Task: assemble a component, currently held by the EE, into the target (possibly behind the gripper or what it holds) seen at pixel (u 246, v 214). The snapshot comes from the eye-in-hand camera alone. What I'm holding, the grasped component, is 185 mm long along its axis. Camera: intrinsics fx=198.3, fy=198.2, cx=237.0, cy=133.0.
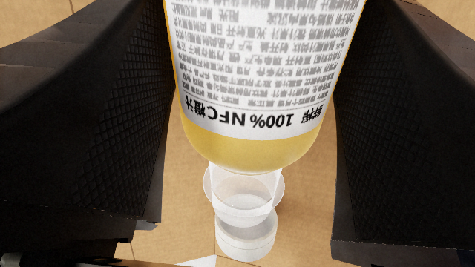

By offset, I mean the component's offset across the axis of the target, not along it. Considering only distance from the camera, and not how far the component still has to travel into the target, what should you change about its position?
Move it farther from the camera

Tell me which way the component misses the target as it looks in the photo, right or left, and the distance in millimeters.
Left, 3 millimeters

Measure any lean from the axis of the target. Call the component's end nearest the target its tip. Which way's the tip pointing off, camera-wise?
Away from the camera.

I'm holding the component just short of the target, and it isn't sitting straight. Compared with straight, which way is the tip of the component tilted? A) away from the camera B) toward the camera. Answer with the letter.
A

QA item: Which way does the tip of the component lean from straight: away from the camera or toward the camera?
The tip leans 14° away from the camera.
